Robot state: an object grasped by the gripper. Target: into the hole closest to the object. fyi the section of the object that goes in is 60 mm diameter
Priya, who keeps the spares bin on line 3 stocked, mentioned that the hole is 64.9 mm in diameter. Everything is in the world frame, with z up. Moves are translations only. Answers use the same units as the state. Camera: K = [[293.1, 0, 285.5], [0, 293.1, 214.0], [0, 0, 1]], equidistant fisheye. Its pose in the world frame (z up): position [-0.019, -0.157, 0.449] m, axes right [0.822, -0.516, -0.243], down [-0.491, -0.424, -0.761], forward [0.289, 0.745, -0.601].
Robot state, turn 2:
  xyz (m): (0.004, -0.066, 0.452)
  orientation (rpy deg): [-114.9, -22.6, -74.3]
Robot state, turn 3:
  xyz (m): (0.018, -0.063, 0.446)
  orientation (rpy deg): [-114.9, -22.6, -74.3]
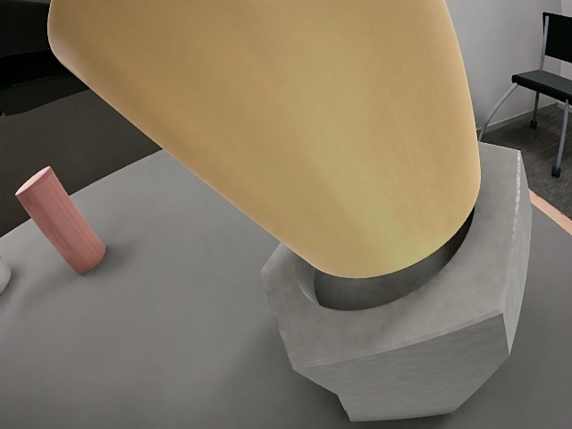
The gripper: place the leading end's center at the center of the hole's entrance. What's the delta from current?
(0.000, 0.004, -0.012)
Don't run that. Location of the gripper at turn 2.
(0.004, -0.066, 0.452)
